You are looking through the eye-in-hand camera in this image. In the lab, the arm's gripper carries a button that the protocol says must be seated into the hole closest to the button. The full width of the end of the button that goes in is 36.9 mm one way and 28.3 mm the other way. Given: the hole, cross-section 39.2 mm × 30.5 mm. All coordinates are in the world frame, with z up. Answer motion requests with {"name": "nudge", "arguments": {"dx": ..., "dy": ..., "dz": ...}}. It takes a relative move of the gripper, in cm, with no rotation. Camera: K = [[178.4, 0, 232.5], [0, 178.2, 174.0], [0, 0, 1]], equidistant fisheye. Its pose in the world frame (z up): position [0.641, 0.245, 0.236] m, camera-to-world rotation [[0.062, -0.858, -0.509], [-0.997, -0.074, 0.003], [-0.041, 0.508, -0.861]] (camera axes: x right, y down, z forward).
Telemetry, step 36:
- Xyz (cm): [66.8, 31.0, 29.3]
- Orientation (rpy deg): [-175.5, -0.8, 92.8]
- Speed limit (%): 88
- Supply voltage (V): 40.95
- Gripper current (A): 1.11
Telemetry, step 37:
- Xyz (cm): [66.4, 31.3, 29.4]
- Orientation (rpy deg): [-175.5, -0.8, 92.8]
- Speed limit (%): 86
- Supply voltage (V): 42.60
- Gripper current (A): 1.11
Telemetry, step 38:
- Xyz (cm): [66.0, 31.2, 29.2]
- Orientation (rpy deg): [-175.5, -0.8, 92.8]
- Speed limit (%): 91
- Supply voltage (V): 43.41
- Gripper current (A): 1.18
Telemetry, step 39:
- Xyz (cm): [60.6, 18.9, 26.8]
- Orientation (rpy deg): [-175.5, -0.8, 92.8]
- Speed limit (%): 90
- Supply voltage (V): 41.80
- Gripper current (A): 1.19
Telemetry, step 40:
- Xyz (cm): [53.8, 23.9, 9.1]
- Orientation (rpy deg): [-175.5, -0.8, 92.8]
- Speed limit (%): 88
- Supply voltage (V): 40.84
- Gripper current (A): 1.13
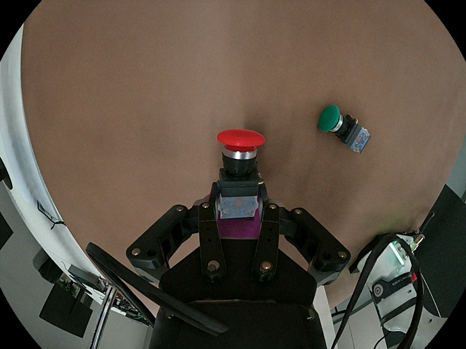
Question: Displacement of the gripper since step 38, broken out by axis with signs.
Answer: [-12.2, -7.3, -20.1]
